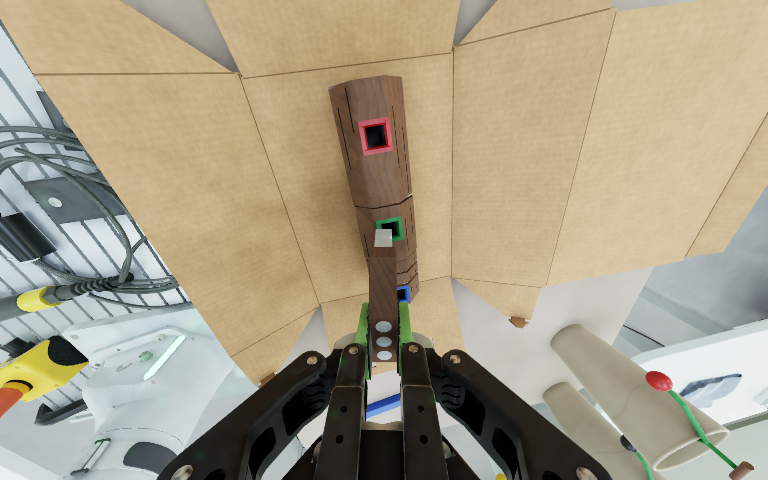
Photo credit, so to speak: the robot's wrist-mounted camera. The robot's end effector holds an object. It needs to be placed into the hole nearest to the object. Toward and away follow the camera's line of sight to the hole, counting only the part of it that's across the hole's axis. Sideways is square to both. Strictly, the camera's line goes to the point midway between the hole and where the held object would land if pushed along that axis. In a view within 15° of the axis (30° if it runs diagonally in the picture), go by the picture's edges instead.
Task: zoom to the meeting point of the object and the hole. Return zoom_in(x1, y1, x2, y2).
zoom_in(320, 210, 420, 310)
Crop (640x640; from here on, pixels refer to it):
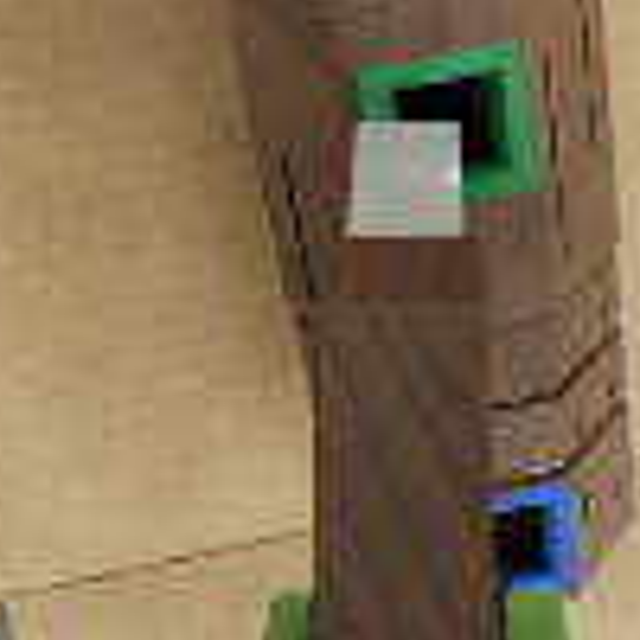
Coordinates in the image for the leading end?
[408, 153]
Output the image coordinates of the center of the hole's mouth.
[449, 131]
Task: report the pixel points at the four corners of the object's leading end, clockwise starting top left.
[365, 117], [448, 116], [449, 188], [368, 189]
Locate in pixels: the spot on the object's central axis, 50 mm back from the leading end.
[403, 407]
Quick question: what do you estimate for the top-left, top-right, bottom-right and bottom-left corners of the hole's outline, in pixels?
[387, 91], [497, 70], [508, 169], [402, 190]
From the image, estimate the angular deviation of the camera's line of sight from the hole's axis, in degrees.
26.5°
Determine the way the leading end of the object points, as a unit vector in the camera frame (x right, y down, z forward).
[0.01, -0.49, 0.87]
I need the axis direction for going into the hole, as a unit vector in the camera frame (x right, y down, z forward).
[-0.17, -0.44, 0.88]
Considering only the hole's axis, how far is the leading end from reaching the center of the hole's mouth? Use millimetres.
6.9 mm
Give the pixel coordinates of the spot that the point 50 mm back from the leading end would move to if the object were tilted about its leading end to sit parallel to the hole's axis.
[498, 380]
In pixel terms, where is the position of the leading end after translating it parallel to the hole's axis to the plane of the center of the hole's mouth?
[399, 130]
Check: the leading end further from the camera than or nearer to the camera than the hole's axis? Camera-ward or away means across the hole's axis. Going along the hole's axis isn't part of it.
nearer
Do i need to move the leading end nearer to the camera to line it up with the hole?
no
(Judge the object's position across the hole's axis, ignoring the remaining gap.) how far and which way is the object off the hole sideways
5.8 mm left
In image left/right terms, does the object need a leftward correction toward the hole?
No
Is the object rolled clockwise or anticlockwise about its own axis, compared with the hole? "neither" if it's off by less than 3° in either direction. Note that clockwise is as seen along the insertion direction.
clockwise
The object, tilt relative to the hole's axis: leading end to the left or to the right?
right
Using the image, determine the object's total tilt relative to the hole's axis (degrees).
10.5°
